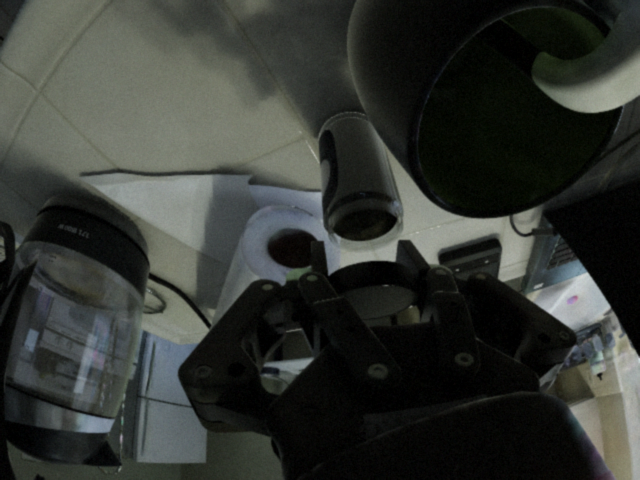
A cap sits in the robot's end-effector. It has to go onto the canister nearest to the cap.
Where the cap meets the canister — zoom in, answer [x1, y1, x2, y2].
[260, 140, 440, 320]
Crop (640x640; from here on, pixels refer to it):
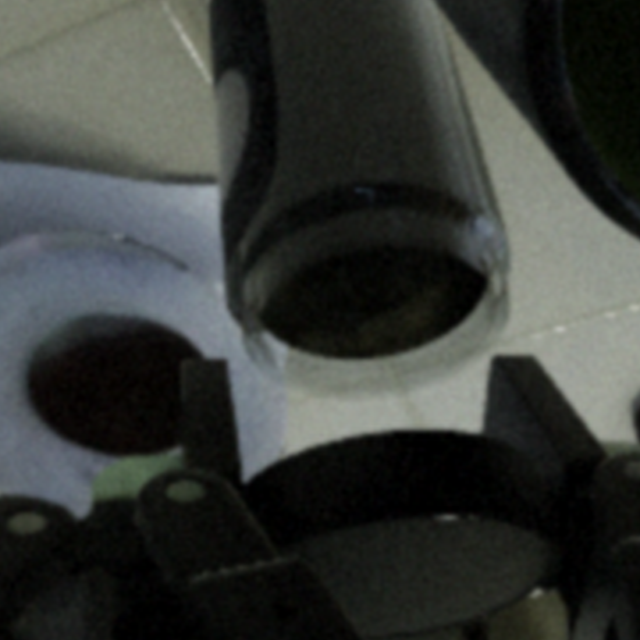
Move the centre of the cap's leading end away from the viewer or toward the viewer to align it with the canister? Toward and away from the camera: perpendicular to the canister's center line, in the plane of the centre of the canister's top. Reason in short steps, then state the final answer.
Leading end at (385, 509), canister at (372, 297)
Gap along the axis ≈ 30.9 mm
Pushed straight on, it lands at (360, 330)
Its miss has a component of 31.3 px away from the viewer
Scale that way ≈ 3.95 px/mm
Offset = 31.3 / 3.95 = 7.9 mm
Answer: Toward
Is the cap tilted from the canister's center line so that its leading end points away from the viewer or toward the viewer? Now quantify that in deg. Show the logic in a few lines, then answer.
If it were straight, the cap would be seen about 64° from end-on
It's seen about 65° from end-on
Its rear end leans 65 - 64 = 1° away from the viewer, so its leading end points toward the viewer
Answer: Toward, 1 degree
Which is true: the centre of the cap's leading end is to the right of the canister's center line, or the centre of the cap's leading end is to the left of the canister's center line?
Left
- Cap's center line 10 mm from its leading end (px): (393, 575)
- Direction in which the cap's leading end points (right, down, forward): [-0.03, -0.83, 0.56]
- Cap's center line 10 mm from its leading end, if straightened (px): (394, 575)
